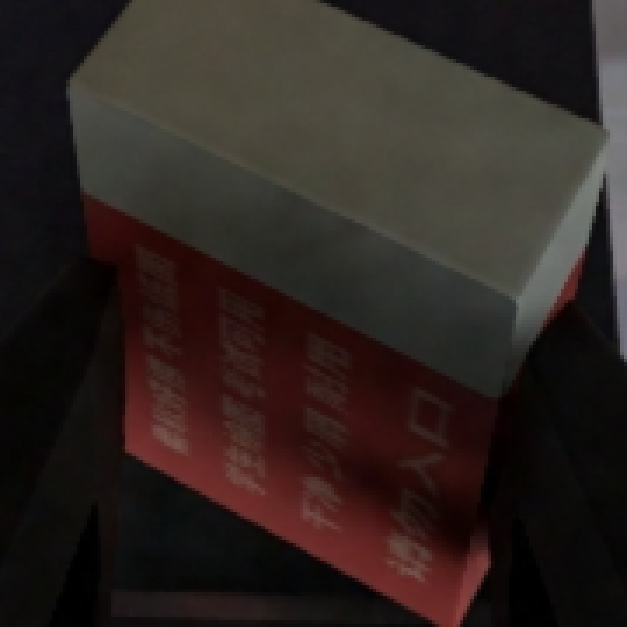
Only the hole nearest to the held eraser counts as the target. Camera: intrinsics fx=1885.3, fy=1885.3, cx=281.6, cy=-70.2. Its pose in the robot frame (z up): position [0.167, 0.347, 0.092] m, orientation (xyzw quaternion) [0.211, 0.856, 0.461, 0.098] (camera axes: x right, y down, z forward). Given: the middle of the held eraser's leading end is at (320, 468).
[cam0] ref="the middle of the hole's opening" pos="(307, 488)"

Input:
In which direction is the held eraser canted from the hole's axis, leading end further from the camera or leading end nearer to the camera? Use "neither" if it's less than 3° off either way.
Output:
nearer

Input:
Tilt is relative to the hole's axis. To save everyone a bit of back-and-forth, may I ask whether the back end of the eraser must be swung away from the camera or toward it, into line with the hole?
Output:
Toward

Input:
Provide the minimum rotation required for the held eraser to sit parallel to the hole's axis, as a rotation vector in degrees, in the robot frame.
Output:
[-6, 3, 0]

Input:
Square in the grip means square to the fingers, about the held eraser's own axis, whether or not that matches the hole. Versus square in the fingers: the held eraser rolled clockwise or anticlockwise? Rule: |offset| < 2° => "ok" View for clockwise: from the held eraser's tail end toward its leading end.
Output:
clockwise

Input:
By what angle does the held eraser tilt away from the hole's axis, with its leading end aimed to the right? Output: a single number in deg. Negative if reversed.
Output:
1.2

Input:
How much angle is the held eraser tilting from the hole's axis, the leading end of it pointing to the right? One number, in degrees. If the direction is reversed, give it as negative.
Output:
1.2

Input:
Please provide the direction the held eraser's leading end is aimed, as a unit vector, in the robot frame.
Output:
[0.46, 0.88, 0.12]

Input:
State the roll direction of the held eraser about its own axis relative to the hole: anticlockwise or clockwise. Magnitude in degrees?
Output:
28.4° clockwise
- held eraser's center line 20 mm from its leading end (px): (326, 328)
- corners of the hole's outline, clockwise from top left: (106, 381), (511, 392), (520, 601), (90, 589)
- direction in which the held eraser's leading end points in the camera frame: [0.00, 0.65, 0.76]
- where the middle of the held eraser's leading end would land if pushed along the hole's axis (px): (318, 486)
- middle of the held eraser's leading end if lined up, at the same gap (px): (308, 470)
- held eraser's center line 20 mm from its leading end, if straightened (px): (330, 365)
